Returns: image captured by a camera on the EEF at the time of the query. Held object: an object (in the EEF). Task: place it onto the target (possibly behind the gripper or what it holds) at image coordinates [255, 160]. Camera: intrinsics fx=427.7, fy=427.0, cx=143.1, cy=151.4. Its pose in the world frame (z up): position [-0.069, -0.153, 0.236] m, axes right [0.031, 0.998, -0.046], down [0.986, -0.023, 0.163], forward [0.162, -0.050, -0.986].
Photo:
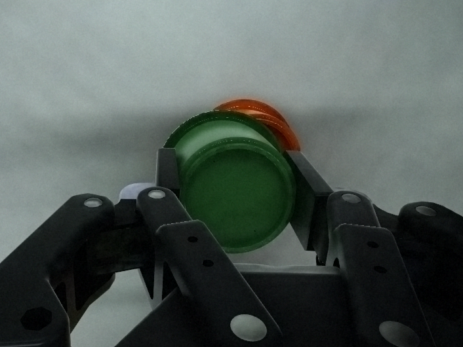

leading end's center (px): x=220, y=172
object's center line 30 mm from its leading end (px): x=232, y=193
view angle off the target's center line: 15.9°
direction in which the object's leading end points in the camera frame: [0.02, -0.21, 0.98]
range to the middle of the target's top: 19.4 cm
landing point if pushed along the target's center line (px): x=219, y=171
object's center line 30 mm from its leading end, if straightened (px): x=231, y=189
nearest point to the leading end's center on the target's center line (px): x=257, y=162

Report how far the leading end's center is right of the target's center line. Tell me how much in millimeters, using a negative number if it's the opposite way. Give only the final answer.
-15.7

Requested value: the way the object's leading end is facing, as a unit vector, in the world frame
[-0.05, -0.02, -1.00]

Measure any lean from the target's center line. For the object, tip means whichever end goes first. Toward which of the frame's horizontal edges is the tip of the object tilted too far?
Toward the top edge

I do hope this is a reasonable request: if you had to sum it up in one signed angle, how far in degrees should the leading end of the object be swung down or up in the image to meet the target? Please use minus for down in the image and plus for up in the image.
-2.7°

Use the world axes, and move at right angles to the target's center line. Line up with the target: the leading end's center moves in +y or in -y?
+y

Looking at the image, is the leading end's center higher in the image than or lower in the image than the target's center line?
lower

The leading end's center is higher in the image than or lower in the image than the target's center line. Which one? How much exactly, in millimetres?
lower, 4.7 mm

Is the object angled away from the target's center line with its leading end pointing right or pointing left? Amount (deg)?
left, 1.4°

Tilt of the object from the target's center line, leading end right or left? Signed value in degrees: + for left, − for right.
1.4

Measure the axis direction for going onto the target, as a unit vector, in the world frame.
[0.00, 0.00, -1.00]

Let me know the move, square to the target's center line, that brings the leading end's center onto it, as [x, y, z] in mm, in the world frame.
[-4.2, 15.8, 0.0]
